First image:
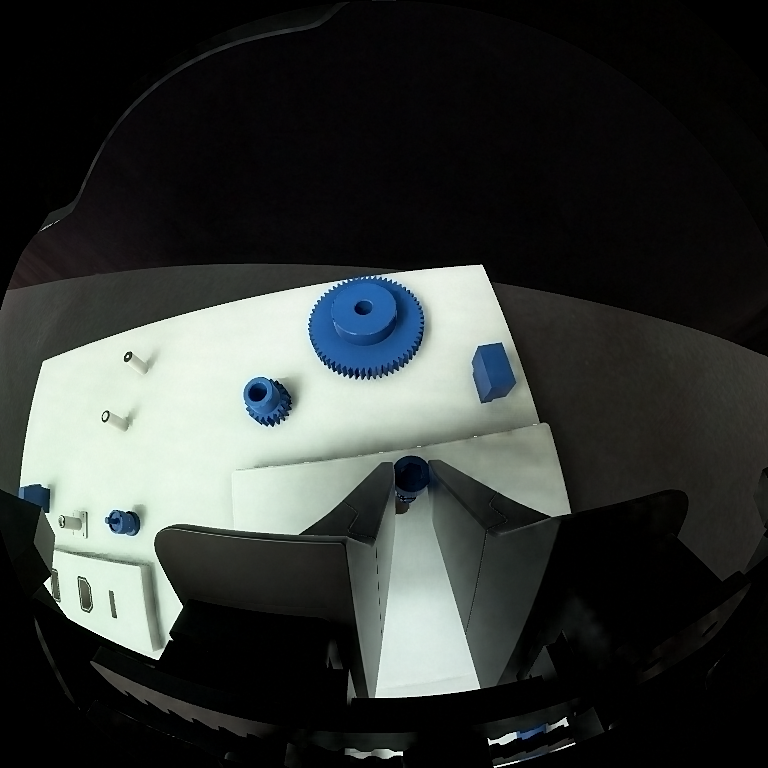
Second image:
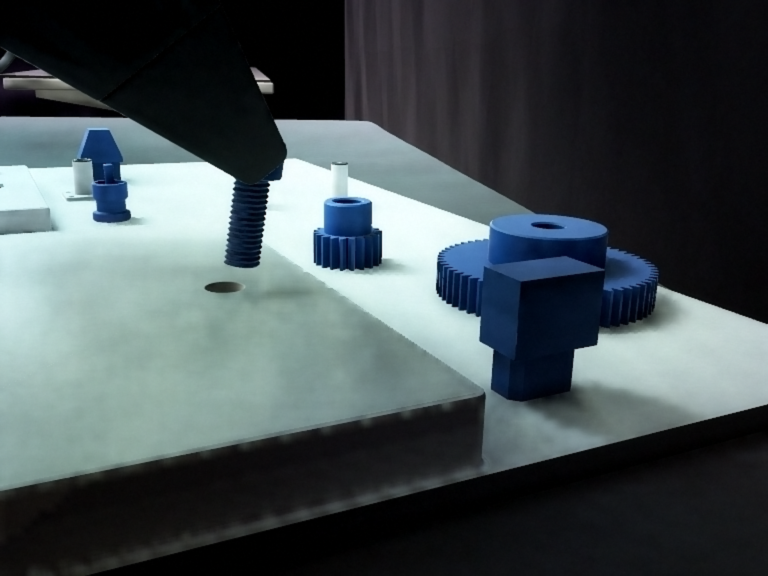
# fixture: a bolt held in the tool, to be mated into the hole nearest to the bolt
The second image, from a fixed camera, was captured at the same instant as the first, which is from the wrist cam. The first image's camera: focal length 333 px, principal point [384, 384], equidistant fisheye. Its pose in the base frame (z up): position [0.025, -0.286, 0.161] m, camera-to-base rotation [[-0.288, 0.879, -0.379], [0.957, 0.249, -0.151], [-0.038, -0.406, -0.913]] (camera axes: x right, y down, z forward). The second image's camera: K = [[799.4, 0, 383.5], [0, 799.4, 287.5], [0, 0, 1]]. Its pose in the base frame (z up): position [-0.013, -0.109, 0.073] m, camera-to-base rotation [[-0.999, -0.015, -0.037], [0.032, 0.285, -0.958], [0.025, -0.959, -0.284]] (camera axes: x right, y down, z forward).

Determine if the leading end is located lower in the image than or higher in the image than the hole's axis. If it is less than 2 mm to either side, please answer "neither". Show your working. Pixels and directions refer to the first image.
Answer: Leading end at [407, 493], hole at [399, 503]
Gap along the axis ≈ 6.1 mm
Pushed straight in, it lands at [406, 494]
Its miss has a component of 8.4 px toward the top of the picture
Scale that way ≈ 2.35 px/mm
Offset = 8.4 / 2.35 = 3.6 mm
Answer: Higher
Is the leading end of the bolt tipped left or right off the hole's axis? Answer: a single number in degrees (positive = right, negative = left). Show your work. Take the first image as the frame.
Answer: Leading end at [407, 493]
20 mm back along its center line: [410, 480]
If it were straight, that would be at [408, 488]
The difference has a component of 1.4 px right
At about 2.92 px/mm, that's 1.4 / 2.92 = 0.5 mm
Its top leans asin(0.5 / 20) = 1° that way, so its leading end points left
Answer: -1
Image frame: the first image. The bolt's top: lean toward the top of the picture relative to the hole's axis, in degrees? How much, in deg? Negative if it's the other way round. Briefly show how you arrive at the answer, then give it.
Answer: Leading end at [407, 493]
20 mm back along its center line: [410, 480]
If it were straight, that would be at [408, 488]
The difference has a component of 8.1 px toward the top of the picture
At about 2.86 px/mm, that's 8.1 / 2.86 = 2.8 mm
Its top leans asin(2.8 / 20) = 8° that way, so its leading end points toward the bottom of the picture
Answer: 8
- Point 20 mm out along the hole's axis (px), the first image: [400, 500]
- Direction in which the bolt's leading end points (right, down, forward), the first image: [0.01, 0.53, 0.85]
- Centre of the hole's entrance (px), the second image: [224, 286]
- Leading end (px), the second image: [241, 263]
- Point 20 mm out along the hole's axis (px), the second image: [222, 201]
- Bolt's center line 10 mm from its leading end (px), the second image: [247, 220]
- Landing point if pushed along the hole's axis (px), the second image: [242, 289]
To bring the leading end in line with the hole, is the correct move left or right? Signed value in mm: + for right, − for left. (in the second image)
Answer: -4.0
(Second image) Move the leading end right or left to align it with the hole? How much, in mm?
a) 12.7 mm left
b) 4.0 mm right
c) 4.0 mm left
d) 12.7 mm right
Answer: c
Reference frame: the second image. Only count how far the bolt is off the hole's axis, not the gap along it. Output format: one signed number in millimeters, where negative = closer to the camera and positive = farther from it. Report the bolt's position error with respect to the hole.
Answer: -2.4
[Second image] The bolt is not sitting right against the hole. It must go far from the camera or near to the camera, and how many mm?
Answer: Far from the camera, by 2.4 mm.
